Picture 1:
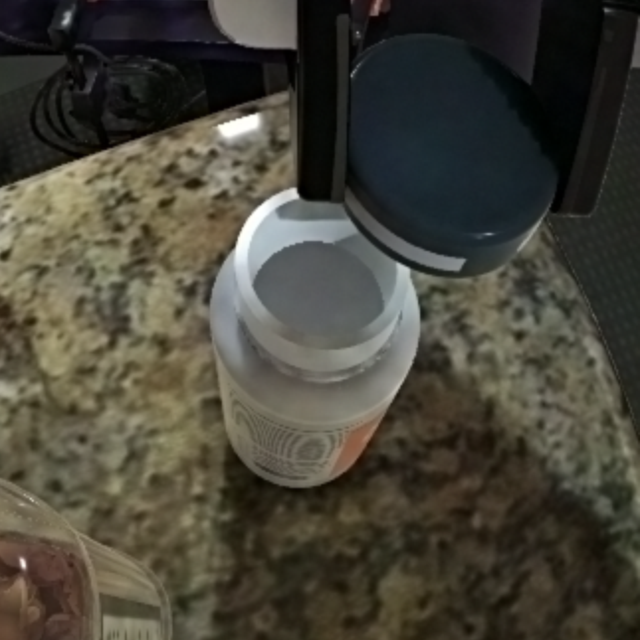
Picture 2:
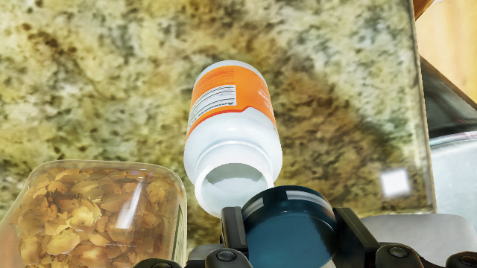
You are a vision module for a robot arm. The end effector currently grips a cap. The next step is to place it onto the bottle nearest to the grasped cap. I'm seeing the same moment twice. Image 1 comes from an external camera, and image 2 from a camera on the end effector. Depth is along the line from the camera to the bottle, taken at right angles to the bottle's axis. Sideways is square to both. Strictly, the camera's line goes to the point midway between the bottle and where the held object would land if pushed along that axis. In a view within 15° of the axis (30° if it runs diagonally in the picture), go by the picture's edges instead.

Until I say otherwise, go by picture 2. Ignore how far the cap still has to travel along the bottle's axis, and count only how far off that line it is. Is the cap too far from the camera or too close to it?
Too close to the camera, by 1.8 mm.
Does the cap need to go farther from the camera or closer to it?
Farther from the camera, by 1.8 mm.
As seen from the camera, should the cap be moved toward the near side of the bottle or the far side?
far
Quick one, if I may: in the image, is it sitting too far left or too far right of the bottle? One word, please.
right
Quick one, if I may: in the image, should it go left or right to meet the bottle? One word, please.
left
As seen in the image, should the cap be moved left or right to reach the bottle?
Left
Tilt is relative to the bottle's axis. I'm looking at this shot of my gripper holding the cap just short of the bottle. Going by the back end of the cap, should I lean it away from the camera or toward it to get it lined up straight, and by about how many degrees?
Toward the camera, 4°
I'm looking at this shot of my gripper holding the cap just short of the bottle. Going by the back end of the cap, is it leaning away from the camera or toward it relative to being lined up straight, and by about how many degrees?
Away from the camera, 4°
